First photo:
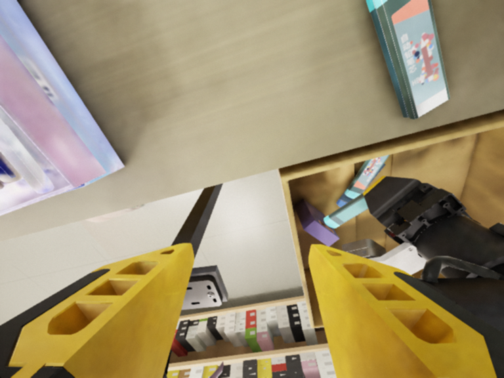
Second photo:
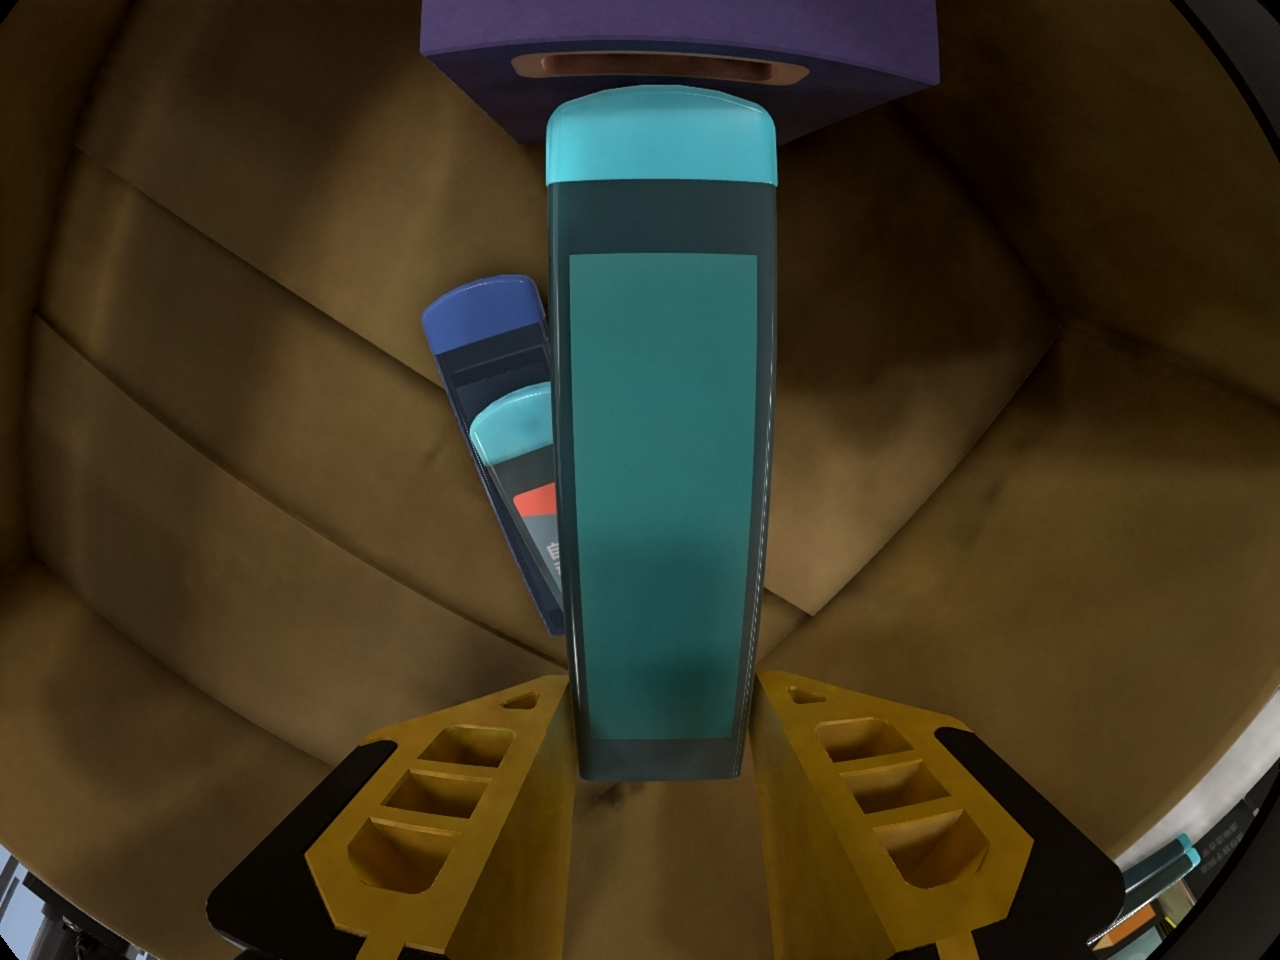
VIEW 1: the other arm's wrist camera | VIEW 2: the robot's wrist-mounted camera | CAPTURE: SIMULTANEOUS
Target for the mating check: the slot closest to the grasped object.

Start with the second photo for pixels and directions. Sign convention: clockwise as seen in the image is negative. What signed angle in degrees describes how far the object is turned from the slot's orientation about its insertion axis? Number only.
4
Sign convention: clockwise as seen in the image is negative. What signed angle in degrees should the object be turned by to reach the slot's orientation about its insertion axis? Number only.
-4
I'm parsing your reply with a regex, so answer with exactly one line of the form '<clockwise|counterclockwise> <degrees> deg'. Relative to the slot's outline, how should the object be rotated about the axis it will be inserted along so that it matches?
clockwise 4 deg
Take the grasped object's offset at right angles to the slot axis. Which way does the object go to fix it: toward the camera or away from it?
Toward the camera, 2.6 mm.
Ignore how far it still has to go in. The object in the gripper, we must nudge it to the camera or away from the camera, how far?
To the camera, 2.6 mm.
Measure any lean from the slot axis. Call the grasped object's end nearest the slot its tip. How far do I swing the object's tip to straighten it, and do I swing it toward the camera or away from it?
10°, toward the camera
